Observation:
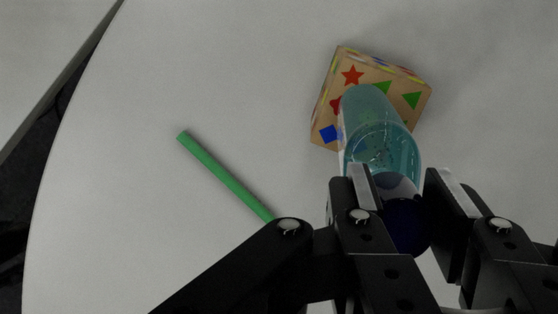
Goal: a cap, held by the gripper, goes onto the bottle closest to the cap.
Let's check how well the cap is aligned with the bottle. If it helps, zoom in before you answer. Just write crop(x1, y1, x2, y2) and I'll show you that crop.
crop(340, 120, 460, 240)
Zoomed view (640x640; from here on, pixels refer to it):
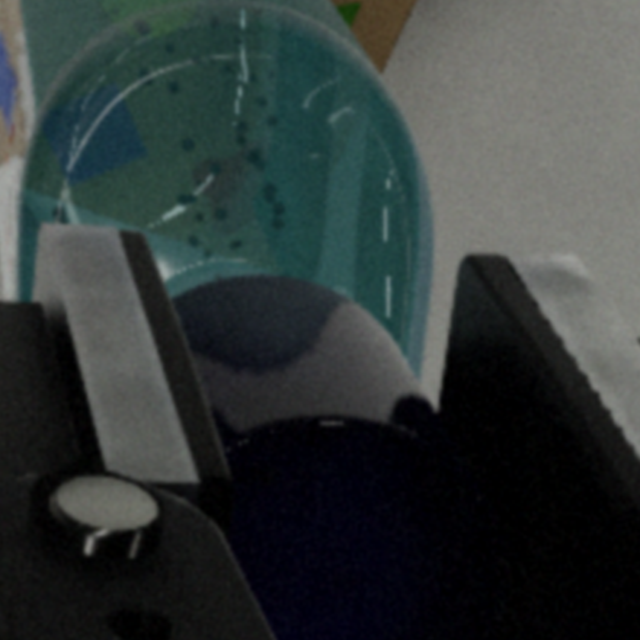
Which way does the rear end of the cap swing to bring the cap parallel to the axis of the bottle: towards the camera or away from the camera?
away
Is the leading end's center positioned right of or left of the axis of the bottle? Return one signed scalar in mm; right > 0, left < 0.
-0.1
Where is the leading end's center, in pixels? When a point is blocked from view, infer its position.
[253, 422]
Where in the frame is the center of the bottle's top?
[237, 367]
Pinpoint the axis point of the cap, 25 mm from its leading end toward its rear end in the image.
[313, 584]
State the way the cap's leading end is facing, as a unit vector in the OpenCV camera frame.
[0.08, -0.31, 0.95]
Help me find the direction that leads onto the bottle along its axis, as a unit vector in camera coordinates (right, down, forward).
[0.09, -0.35, 0.93]
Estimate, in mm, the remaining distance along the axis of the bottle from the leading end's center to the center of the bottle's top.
9.2 mm
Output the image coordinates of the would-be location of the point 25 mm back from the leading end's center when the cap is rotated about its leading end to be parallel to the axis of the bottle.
[306, 599]
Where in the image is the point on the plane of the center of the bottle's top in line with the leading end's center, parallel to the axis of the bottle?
[237, 368]
